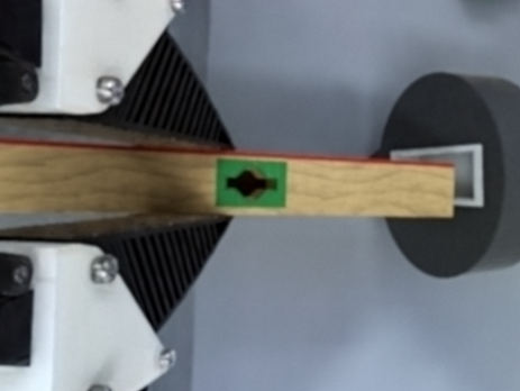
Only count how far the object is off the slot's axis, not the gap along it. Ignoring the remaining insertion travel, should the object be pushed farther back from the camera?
Yes.

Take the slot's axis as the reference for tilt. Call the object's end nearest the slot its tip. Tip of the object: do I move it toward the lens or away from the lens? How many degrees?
Away from the lens, 6°

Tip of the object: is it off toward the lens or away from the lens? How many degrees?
Toward the lens, 6°

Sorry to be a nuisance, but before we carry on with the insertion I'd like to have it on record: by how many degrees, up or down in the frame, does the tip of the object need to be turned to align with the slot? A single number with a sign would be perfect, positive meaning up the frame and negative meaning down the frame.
+4°

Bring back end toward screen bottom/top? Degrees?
Toward screen bottom, 4°

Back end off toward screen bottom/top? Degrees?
Toward screen top, 4°

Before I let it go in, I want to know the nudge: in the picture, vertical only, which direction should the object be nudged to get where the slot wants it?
Up

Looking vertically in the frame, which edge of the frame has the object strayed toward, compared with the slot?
The bottom edge
